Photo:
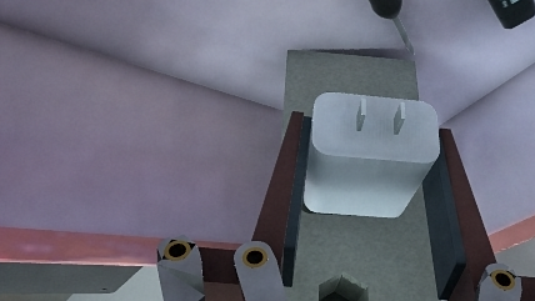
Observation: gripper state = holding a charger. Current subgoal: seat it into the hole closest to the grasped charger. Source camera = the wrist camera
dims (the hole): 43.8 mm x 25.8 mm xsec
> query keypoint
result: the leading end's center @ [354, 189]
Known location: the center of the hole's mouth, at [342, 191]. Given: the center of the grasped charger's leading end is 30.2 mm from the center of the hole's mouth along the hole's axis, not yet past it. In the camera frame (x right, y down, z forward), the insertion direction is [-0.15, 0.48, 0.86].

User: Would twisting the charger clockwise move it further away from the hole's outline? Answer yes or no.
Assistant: Yes
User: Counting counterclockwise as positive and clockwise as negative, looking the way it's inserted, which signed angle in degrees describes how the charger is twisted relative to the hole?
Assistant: -2°
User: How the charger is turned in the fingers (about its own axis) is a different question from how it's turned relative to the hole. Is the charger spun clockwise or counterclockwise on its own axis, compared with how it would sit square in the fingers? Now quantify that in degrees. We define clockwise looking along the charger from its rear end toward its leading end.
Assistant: Counterclockwise, 2°
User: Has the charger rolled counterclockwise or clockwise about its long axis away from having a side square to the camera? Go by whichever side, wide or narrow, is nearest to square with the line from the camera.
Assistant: Counterclockwise
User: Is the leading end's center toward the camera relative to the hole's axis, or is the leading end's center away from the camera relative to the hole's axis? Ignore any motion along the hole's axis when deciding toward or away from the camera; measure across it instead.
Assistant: Toward
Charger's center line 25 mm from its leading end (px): [364, 161]
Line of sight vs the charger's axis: 26°
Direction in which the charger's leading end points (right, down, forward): [-0.14, 0.46, 0.88]
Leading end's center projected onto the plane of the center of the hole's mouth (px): [345, 216]
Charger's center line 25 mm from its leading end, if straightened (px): [364, 160]
